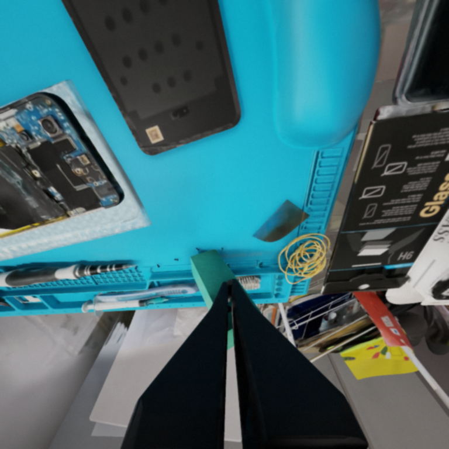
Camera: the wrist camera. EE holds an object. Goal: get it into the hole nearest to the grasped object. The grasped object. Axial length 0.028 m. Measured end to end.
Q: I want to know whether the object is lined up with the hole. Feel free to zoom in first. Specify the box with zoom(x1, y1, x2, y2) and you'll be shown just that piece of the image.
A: zoom(180, 240, 280, 340)
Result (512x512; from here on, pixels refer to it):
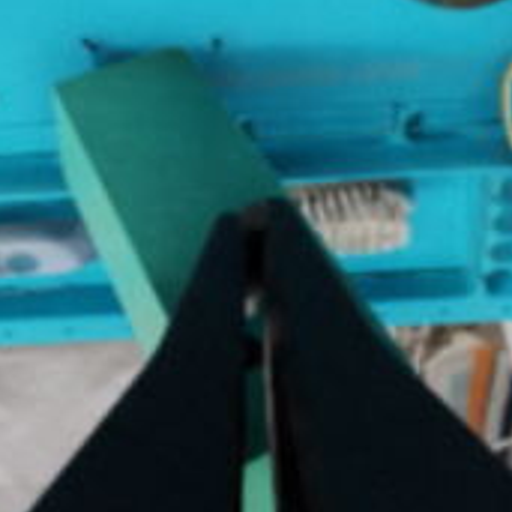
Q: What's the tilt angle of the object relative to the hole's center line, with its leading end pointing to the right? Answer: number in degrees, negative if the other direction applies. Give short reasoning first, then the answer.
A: Leading end at (250, 314)
20 mm back along its center line: (254, 245)
If it were straight, that would be at (253, 220)
The difference has a component of 2.0 px to the right
At about 7.88 px/mm, that's 2.0 / 7.88 = 0.3 mm
Its tail end leans asin(0.3 / 20) = 1° that way, so its leading end points to the left
So: -1
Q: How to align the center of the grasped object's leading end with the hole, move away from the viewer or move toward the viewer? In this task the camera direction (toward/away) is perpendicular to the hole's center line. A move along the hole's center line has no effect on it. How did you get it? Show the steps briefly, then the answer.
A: Leading end at (250, 314), hole at (247, 352)
Gap along the axis ≈ 5.1 mm
Pushed straight in, it lands at (249, 335)
Its miss has a component of 17.0 px away from the viewer
Scale that way ≈ 6.65 px/mm
Offset = 17.0 / 6.65 = 2.6 mm
So: Toward
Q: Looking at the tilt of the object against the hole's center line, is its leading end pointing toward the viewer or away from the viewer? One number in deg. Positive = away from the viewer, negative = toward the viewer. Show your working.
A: Leading end at (250, 314)
20 mm back along its center line: (254, 245)
If it were straight, that would be at (253, 220)
The difference has a component of 23.0 px toward the viewer
At about 6.62 px/mm, that's 23.0 / 6.62 = 3.5 mm
Its tail end leans asin(3.5 / 20) = 10° that way, so its leading end points away from the viewer
So: 10
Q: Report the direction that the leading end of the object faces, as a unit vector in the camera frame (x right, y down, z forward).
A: [-0.01, 0.74, 0.67]
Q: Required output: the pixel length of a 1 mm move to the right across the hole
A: 7.1
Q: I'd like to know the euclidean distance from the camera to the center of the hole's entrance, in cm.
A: 13.6 cm
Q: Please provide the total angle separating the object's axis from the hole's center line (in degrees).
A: 10°
